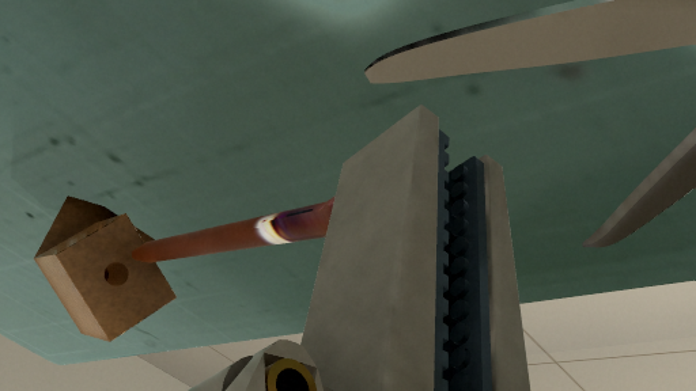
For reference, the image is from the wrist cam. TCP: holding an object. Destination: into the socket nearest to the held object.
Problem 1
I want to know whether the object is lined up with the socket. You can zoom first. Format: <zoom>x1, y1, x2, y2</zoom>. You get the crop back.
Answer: <zoom>70, 150, 210, 290</zoom>
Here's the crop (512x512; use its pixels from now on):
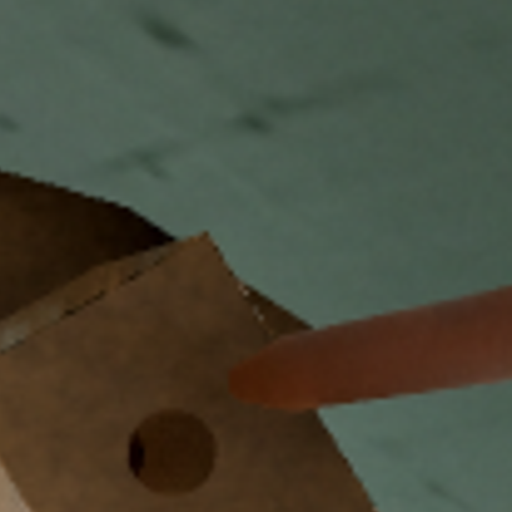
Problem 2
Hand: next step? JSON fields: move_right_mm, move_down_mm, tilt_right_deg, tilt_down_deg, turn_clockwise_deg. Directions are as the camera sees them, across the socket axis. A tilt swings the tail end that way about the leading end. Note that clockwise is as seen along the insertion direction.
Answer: {"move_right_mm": -5.7, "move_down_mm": 6.3, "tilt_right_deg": -4, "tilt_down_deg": 2, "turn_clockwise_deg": 0}
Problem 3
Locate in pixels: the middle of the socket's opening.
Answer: (172, 452)
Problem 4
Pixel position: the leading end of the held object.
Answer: (246, 382)
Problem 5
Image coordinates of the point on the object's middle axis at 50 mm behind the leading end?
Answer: (469, 337)
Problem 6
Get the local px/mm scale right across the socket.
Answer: 11.5
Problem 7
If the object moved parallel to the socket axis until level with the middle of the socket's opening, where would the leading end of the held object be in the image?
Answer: (239, 382)
